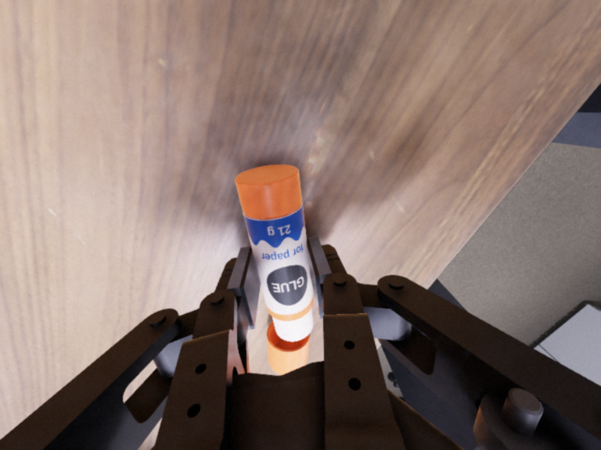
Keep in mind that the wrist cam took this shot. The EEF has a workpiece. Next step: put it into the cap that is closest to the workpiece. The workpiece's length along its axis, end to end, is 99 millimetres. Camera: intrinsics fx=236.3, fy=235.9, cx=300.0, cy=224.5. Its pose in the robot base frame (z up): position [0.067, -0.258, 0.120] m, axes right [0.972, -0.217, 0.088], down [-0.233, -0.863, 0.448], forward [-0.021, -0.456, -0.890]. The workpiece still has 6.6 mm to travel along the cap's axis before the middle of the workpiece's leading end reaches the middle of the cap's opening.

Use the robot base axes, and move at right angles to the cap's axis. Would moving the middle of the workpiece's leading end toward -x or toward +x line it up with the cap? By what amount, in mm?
-x, 3.4 mm
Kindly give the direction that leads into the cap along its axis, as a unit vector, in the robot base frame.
[-0.26, -0.97, 0.00]
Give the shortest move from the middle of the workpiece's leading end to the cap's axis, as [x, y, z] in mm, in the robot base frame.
[-3.4, 0.9, 0.5]
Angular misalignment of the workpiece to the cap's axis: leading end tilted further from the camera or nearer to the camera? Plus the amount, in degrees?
Further, 3°
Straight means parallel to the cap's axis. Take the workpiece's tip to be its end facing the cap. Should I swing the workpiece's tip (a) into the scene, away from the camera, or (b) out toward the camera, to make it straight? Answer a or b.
b
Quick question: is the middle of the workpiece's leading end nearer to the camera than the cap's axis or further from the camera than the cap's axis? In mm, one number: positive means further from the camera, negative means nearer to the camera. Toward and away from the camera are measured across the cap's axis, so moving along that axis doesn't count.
+0.8
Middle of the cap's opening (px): (288,332)
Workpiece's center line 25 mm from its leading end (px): (289,295)
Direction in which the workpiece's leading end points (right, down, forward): [0.11, 0.87, 0.49]
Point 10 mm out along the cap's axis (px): (288,321)
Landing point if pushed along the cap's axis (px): (293,331)
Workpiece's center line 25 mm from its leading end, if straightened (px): (295,294)
